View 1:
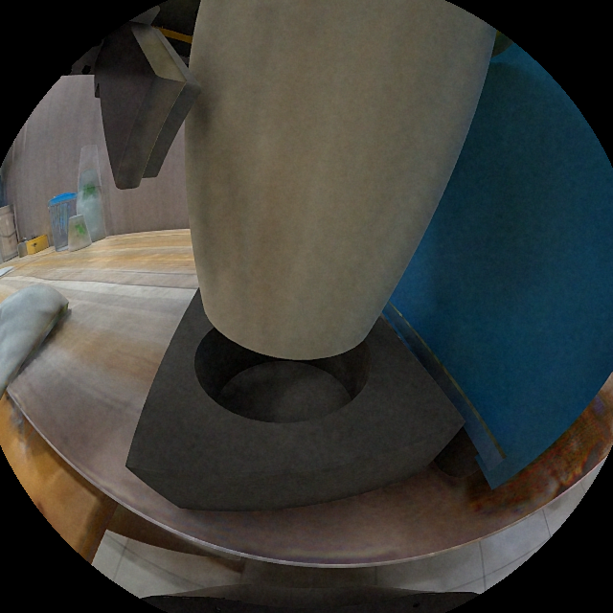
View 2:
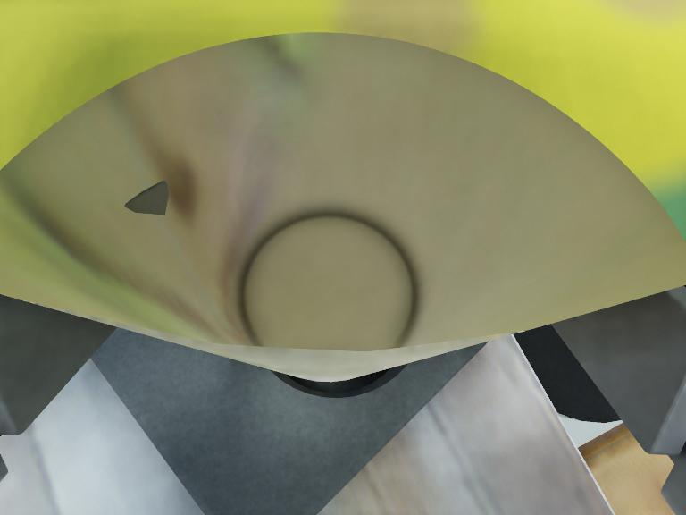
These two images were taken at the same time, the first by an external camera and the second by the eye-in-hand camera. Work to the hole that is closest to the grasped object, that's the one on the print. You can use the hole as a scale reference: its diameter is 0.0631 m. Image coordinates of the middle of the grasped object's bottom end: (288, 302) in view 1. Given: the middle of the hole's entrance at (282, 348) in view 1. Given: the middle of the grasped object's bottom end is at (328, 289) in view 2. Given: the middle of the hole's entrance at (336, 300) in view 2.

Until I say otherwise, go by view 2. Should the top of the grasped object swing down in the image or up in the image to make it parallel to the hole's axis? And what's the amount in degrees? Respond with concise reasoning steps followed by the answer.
Leading end at (328, 289)
50 mm back along its center line: (330, 198)
If it were straight, that would be at (329, 237)
The difference has a component of 40.0 px up in the image
At about 4.99 px/mm, that's 40.0 / 4.99 = 8.0 mm
Its top leans asin(8.0 / 50) = 9° that way, so its leading end points down in the image
Answer: 9 degrees down

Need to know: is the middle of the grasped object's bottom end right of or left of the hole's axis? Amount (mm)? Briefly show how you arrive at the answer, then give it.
Leading end at (328, 289), hole at (336, 300)
Gap along the axis ≈ 17.2 mm
Pushed straight in, it lands at (328, 298)
Its miss has a component of 8.2 px left
Scale that way ≈ 2.94 px/mm
Offset = 8.2 / 2.94 = 2.8 mm
Answer: 2.8 mm left

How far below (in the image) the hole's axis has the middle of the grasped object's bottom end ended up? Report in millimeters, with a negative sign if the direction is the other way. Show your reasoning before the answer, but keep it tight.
Leading end at (328, 289), hole at (336, 300)
Gap along the axis ≈ 17.2 mm
Pushed straight in, it lands at (328, 298)
Its miss has a component of 1.1 px up in the image
Scale that way ≈ 2.91 px/mm
Offset = 1.1 / 2.91 = 0.4 mm
Answer: -0.4
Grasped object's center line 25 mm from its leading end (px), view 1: (302, 227)
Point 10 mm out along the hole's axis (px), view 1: (282, 324)
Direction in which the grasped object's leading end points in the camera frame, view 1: [-0.18, 0.83, 0.53]
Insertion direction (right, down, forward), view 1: [-0.05, 0.89, 0.46]
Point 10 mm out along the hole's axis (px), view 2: (337, 294)
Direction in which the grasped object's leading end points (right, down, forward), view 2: [-0.04, 0.42, 0.91]
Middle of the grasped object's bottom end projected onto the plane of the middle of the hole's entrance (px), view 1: (288, 344)
